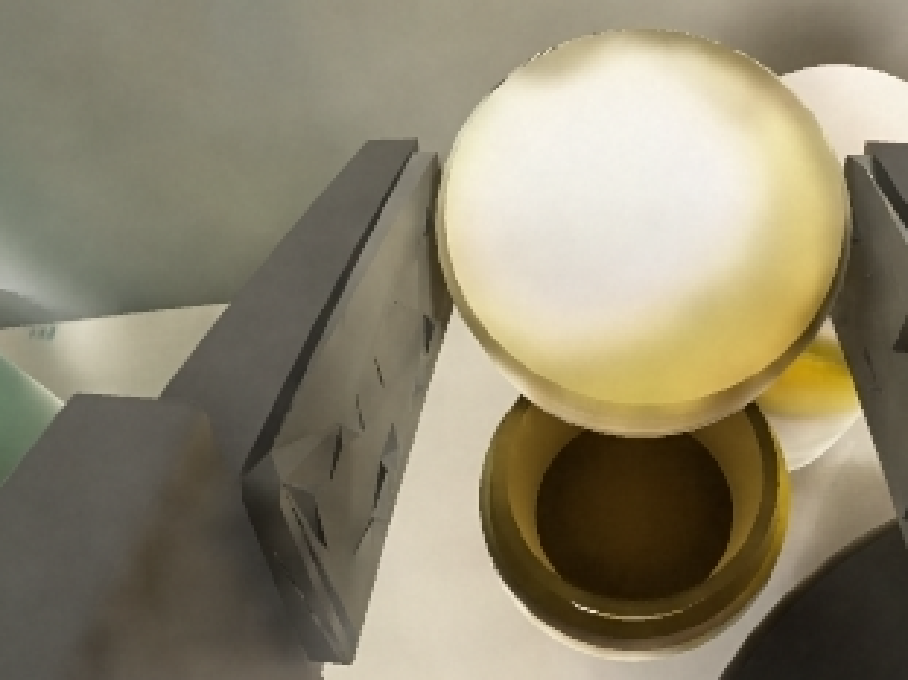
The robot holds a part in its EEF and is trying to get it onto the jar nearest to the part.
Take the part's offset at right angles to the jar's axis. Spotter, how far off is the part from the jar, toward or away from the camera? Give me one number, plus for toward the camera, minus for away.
-17.5 mm
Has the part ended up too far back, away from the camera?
Yes
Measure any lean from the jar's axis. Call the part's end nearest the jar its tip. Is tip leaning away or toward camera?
away
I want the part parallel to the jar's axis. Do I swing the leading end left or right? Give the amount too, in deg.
1 degree right
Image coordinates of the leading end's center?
x=640, y=257
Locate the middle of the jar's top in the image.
x=635, y=472
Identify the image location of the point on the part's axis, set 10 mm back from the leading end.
x=643, y=220
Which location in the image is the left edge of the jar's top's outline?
x=490, y=467
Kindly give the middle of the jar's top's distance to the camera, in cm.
7.5 cm
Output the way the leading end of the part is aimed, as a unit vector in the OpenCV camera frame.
[0.00, 0.27, 0.96]
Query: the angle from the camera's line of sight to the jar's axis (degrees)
11
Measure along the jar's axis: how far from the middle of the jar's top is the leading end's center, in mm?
Can't tell exactly from nearly end-on: about 4 to 15 mm. A look from the side would settle it.
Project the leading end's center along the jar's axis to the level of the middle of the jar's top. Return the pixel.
x=639, y=295
